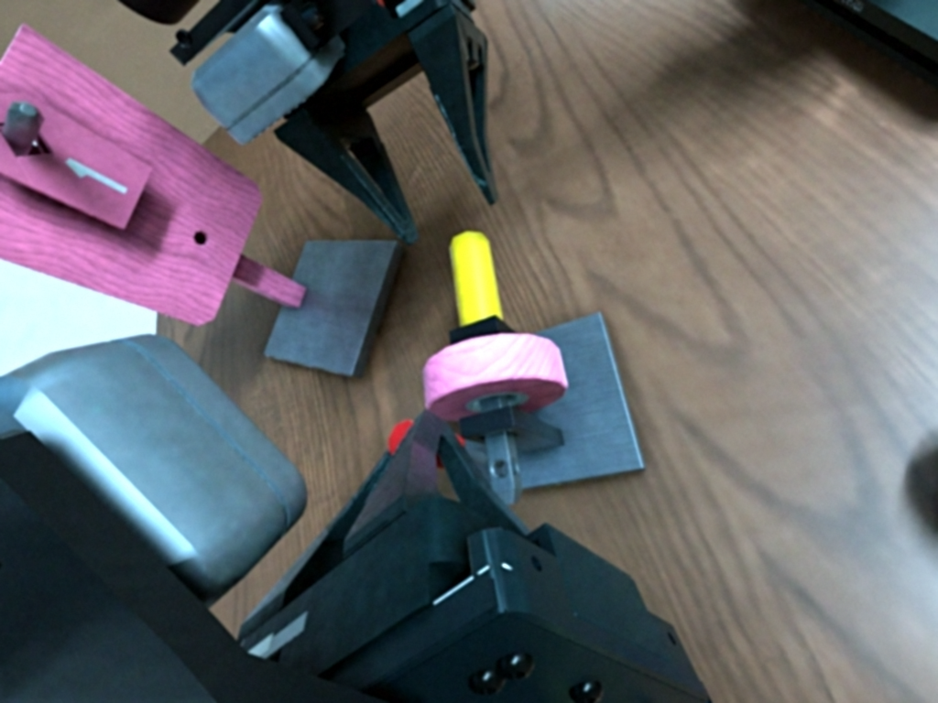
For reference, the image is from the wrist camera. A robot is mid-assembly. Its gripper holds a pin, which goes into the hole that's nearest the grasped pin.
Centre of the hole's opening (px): (499, 468)
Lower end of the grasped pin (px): (487, 460)
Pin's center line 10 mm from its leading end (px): (474, 457)
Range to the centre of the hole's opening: 20.4 cm
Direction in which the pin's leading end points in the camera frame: [0.59, 0.32, 0.74]
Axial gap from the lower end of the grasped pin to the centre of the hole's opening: 2.3 mm
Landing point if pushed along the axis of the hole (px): (489, 460)
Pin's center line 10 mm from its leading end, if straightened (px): (477, 458)

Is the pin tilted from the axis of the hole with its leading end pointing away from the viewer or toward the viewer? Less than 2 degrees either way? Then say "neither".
Toward

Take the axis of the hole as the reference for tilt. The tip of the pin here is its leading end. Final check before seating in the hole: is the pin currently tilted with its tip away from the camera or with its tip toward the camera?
It is tilted with its tip 8° toward the camera.

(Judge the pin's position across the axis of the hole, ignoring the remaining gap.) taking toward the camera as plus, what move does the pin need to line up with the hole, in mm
+5.9 mm

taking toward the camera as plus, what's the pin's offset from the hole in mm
-5.9 mm
